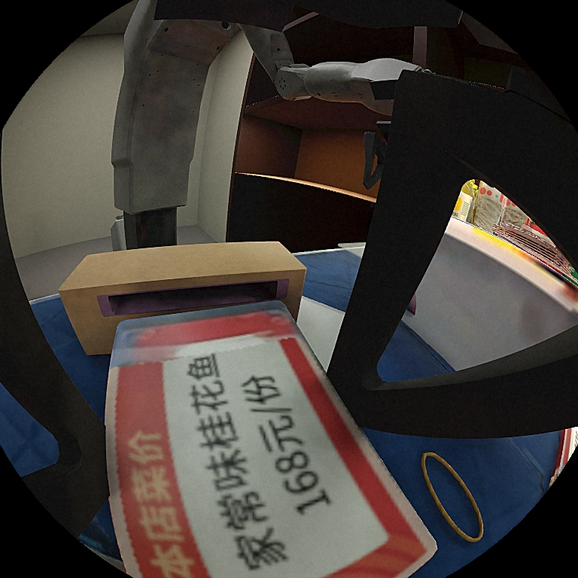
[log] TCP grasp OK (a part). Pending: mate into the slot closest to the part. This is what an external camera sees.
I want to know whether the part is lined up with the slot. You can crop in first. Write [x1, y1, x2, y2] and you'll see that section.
[20, 238, 360, 578]
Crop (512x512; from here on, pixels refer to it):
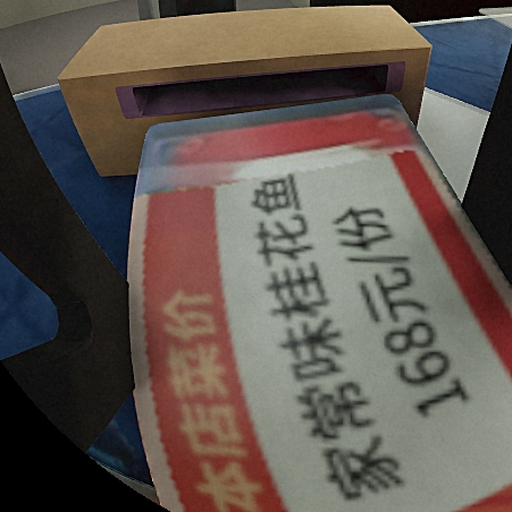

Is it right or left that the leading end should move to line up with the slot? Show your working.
Leading end at [271, 113], slot at [260, 90]
Gap along the axis ≈ 7.0 mm
Pushed straight in, it lands at [269, 96]
Its miss has a component of 8.4 px right
Scale that way ≈ 4.03 px/mm
Offset = 8.4 / 4.03 = 2.1 mm
Answer: left

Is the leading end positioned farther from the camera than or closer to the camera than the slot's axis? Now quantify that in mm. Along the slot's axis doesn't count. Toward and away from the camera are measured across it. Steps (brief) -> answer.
Leading end at [271, 113], slot at [260, 90]
Gap along the axis ≈ 7.0 mm
Pushed straight in, it lands at [269, 96]
Its miss has a component of 7.3 px farther from the camera
Scale that way ≈ 3.47 px/mm
Offset = 7.3 / 3.47 = 2.1 mm
Answer: 2.1 mm farther

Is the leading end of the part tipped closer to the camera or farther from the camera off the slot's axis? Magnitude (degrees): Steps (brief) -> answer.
If it were straight, the part would be seen about 36° from end-on
It's seen about 41° from end-on
Its rear end leans 41 - 36 = 5° farther from the camera, so its leading end points closer to the camera
Answer: 5 degrees closer

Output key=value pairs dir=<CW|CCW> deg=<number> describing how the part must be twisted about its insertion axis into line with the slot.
dir=CW deg=2

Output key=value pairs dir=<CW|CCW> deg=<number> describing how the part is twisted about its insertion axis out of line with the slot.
dir=CCW deg=2

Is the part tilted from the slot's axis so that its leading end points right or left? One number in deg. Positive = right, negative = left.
-1
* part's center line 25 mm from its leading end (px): [287, 203]
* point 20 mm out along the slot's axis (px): [265, 145]
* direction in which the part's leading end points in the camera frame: [-0.38, -0.56, 0.73]
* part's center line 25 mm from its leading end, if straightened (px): [285, 197]
